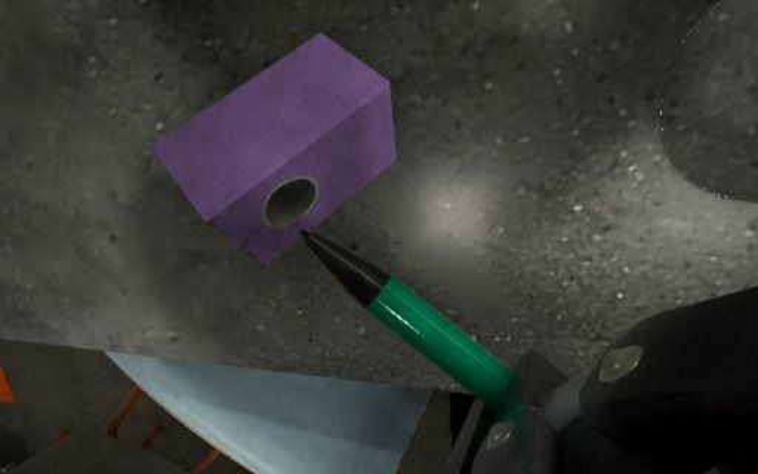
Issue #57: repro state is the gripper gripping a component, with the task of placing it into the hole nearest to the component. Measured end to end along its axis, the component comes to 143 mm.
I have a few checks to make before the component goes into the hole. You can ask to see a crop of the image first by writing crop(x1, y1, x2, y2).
crop(190, 140, 410, 360)
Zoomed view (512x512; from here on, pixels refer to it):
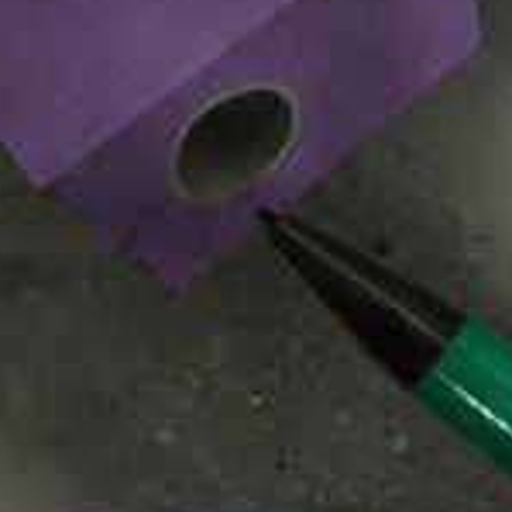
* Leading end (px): (258, 210)
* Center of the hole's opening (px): (236, 144)
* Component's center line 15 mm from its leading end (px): (368, 298)
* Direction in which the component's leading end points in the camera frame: [-0.79, -0.61, 0.04]
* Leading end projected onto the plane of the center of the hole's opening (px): (216, 163)
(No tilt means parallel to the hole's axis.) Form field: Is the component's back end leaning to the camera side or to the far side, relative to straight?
The back end leans 17° to the far side.
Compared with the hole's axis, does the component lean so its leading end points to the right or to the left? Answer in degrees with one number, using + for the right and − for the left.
-10
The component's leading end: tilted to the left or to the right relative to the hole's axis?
Left
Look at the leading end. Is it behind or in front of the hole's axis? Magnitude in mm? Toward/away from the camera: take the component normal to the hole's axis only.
0.4 mm behind
